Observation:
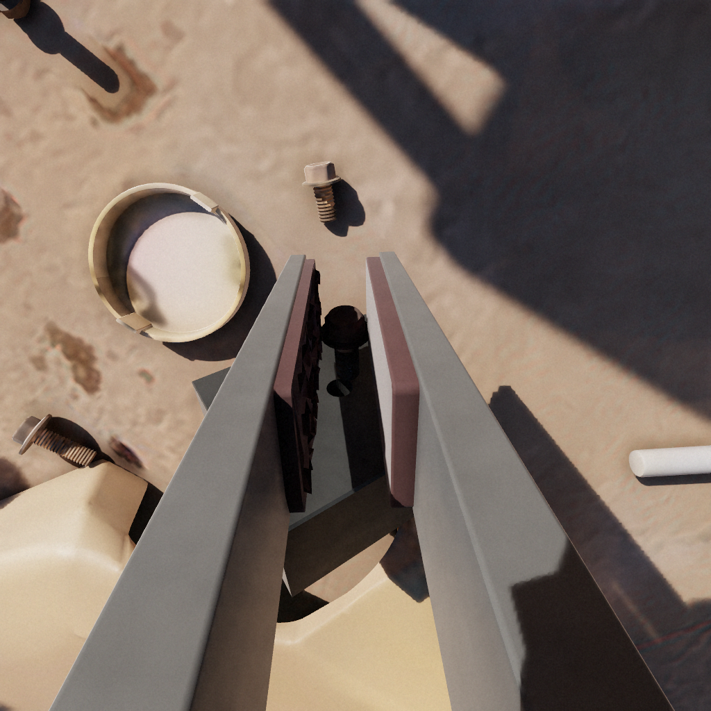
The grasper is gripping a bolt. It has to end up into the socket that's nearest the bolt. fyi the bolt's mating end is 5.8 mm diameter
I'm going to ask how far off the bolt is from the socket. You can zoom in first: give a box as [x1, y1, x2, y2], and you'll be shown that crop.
[290, 290, 420, 420]
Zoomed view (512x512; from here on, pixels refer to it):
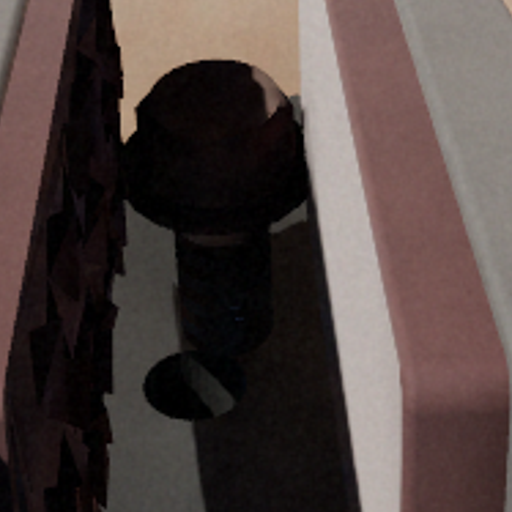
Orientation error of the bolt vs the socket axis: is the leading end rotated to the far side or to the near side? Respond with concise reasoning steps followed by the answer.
If it were straight, the bolt would be seen about 49° from end-on
It's seen about 45° from end-on
Its rear end leans 49 - 45 = 4° to the near side, so its leading end points to the far side
=> far side
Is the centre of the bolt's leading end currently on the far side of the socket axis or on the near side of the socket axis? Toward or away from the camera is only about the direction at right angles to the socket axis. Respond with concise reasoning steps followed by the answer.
Leading end at (228,329), socket at (194,384)
Gap along the axis ≈ 2.5 mm
Pushed straight in, it lands at (229,359)
Its miss has a component of 23.1 px to the far side
Scale that way ≈ 10.6 px/mm
Offset = 23.1 / 10.6 = 2.2 mm
=> far side
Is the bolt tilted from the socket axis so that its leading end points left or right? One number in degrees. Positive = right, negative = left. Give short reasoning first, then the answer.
Leading end at (228,329)
10 mm back along its center line: (220,210)
If it were straight, that would be at (220,202)
The difference has a component of 0.9 px left
At about 16.87 px/mm, that's 0.9 / 16.87 = 0.1 mm
Its rear end leans asin(0.1 / 10) = 1° that way, so its leading end points right
=> 1
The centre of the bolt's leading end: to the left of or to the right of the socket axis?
right
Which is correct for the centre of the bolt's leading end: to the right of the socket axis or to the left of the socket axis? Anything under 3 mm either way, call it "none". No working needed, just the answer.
none
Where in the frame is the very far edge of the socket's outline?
(193,350)
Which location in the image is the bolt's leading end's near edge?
(230,362)
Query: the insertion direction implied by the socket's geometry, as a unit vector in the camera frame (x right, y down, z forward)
[0.03, 0.78, 0.62]
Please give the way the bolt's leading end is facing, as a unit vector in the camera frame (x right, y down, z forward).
[0.03, 0.74, 0.68]
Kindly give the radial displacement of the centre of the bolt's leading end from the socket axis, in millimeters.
3.2 mm
